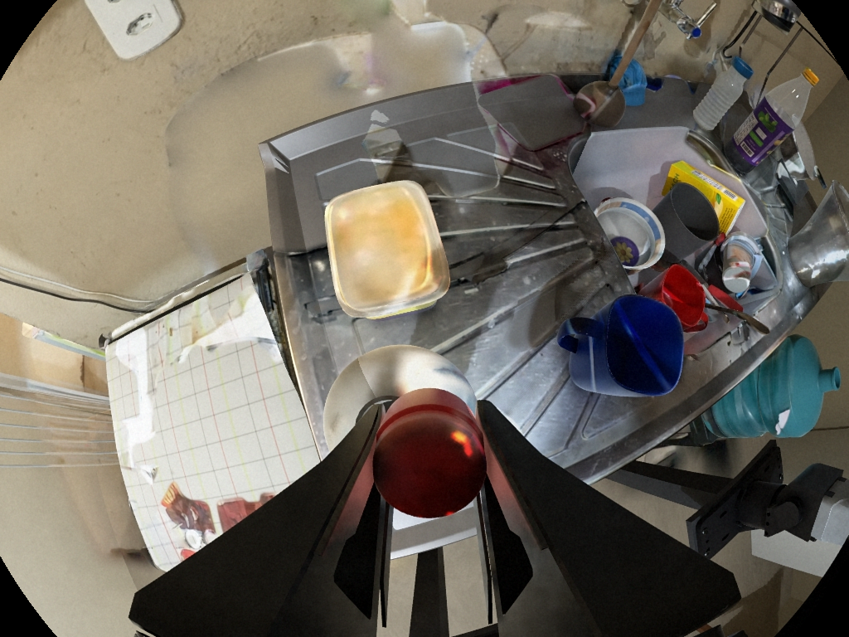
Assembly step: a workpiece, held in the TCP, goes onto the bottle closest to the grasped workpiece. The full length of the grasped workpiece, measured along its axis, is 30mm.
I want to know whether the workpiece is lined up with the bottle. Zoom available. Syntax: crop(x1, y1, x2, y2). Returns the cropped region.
crop(320, 310, 540, 530)
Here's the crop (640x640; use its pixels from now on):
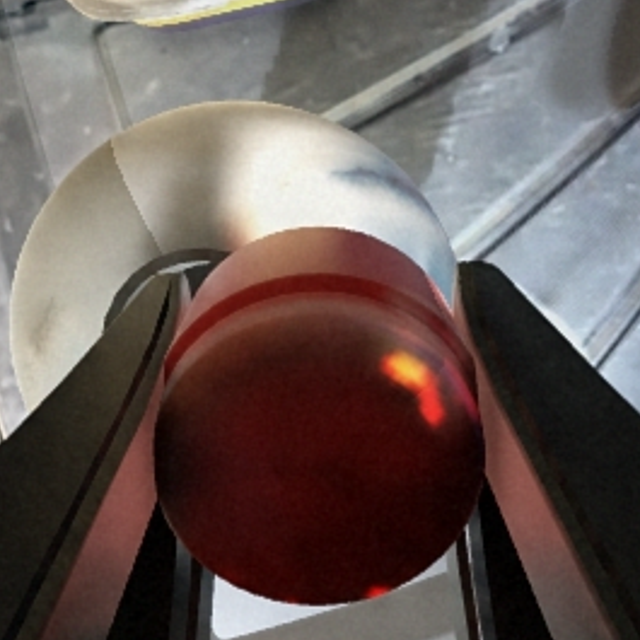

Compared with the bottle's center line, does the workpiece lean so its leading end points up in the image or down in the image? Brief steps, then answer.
Leading end at (318, 354)
30 mm back along its center line: (319, 480)
If it were straight, that would be at (315, 388)
The difference has a component of 94.0 px down in the image
At about 13.14 px/mm, that's 94.0 / 13.14 = 7.2 mm
Its rear end leans asin(7.2 / 30) = 14° that way, so its leading end points up in the image
=> Up

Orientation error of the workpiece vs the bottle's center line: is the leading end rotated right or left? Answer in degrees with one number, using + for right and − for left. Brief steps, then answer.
Leading end at (318, 354)
30 mm back along its center line: (319, 480)
If it were straight, that would be at (315, 388)
The difference has a component of 3.9 px right
At about 13.72 px/mm, that's 3.9 / 13.72 = 0.3 mm
Its rear end leans asin(0.3 / 30) = 1° that way, so its leading end points left
=> -1
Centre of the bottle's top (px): (200, 348)
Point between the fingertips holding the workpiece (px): (316, 322)
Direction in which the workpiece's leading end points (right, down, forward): [0.01, 0.02, 1.00]
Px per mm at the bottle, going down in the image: 9.0
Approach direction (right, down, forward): [0.02, 0.25, 0.97]

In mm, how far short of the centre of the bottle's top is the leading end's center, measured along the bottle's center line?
Hard to tell when looking along the axis: about 2 to 14 mm. A look from the side would settle it.
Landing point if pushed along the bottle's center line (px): (319, 350)
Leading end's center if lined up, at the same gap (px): (193, 352)
